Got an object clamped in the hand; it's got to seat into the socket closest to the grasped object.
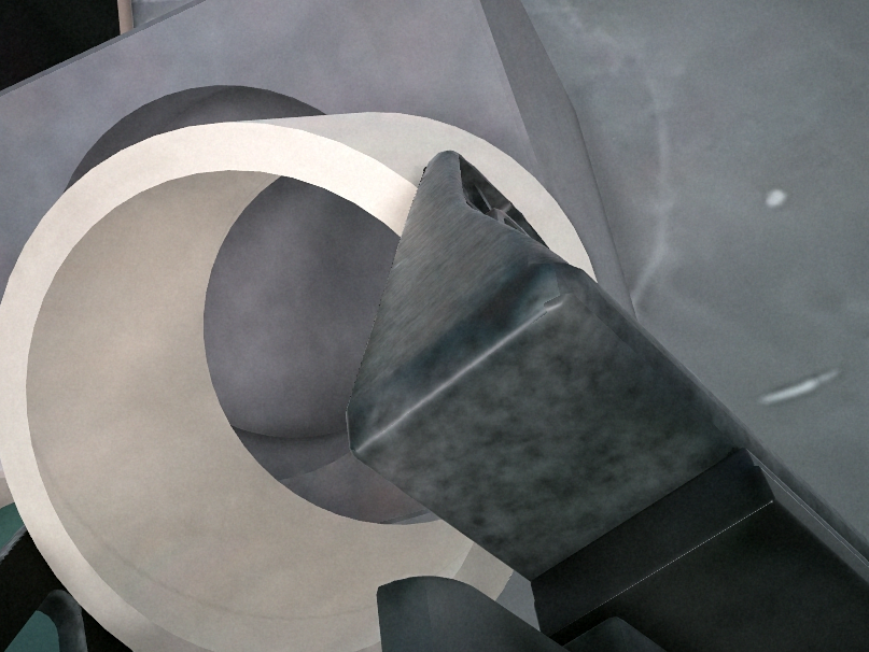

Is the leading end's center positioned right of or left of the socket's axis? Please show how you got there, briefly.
Leading end at (377, 342), socket at (230, 291)
Gap along the axis ≈ 28.9 mm
Pushed straight in, it lands at (409, 311)
Its miss has a component of 179.4 px right
Scale that way ≈ 4.75 px/mm
Offset = 179.4 / 4.75 = 37.8 mm
So: Right
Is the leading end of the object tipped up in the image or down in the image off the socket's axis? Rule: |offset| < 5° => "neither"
neither
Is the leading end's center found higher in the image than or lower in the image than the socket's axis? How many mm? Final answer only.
Lower, 2.3 mm
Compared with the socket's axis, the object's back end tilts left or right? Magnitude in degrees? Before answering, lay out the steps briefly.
Leading end at (377, 342)
50 mm back along its center line: (268, 411)
If it were straight, that would be at (297, 418)
The difference has a component of 29.3 px left
At about 6.87 px/mm, that's 29.3 / 6.87 = 4.3 mm
Its back end leans asin(4.3 / 50) = 5° that way, so its leading end points right
So: Left, 5°
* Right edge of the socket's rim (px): (428, 301)
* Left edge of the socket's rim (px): (47, 282)
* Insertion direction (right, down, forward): [0.27, -0.23, 0.93]
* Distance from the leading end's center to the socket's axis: 37.8 mm
